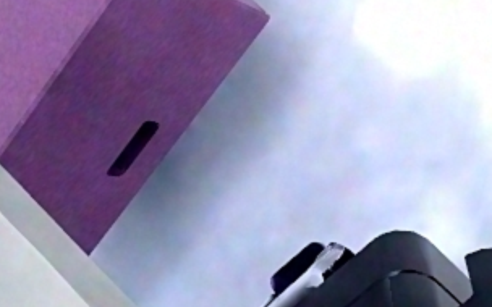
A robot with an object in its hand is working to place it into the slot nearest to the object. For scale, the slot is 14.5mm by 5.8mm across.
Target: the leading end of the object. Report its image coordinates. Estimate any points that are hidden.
[294, 259]
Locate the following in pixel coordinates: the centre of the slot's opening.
[133, 149]
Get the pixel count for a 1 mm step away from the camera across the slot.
2.5
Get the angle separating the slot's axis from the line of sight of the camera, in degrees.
60 degrees
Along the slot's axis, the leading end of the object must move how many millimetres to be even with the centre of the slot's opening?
44.7 mm
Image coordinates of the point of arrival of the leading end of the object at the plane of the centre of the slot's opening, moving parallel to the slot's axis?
[146, 105]
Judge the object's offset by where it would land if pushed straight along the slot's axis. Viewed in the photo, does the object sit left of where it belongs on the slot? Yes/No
No
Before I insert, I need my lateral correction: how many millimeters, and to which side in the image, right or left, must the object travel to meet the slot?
7.9 mm, left
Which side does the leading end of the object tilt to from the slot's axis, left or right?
Right
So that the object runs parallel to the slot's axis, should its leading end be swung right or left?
Left
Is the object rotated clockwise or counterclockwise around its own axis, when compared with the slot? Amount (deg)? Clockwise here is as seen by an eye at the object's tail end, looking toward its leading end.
Clockwise, 1 degree
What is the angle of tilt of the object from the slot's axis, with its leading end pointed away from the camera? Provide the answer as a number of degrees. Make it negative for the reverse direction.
-2
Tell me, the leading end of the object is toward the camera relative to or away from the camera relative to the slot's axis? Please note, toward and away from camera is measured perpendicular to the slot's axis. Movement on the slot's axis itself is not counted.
Toward
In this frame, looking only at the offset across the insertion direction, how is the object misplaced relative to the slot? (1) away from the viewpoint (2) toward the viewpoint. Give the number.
2
